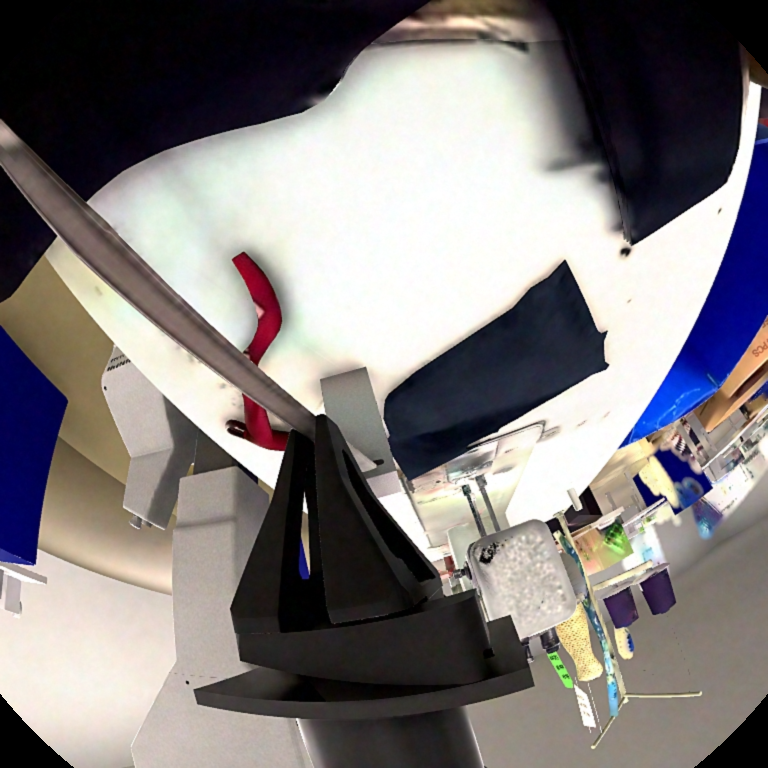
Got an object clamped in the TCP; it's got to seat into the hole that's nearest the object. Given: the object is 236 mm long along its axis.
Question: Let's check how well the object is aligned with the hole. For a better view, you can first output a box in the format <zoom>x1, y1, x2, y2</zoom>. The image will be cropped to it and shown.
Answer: <zoom>320, 430, 420, 530</zoom>
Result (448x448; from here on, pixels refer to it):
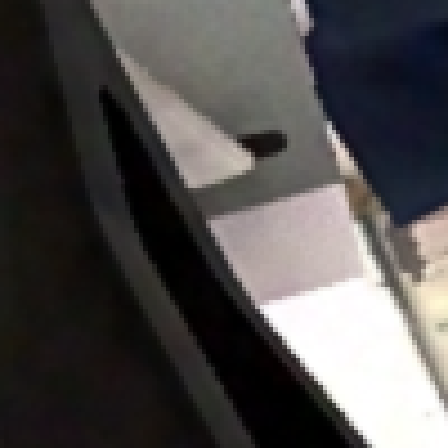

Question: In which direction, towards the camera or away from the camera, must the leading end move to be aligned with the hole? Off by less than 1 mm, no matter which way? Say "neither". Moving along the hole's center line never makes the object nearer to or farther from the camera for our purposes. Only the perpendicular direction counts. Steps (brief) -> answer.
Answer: Leading end at [218, 174], hole at [241, 150]
Gap along the axis ≈ 12.0 mm
Pushed straight in, it lands at [232, 210]
Its miss has a component of 53.4 px towards the camera
Scale that way ≈ 6.38 px/mm
Offset = 53.4 / 6.38 = 8.4 mm
Answer: Away

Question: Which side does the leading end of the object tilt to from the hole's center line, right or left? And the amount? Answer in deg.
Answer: 12 deg right

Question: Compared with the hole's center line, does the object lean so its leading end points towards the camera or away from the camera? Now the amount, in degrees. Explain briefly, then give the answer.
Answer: Leading end at [218, 174]
10 mm back along its center line: [192, 156]
If it were straight, that would be at [204, 140]
The difference has a component of 9.4 px towards the camera
At about 7.0 px/mm, that's 9.4 / 7.0 = 1.3 mm
Its tail end leans asin(1.3 / 10) = 7° that way, so its leading end points away from the camera
Answer: 7 deg away
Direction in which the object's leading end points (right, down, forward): [0.28, 0.45, 0.85]
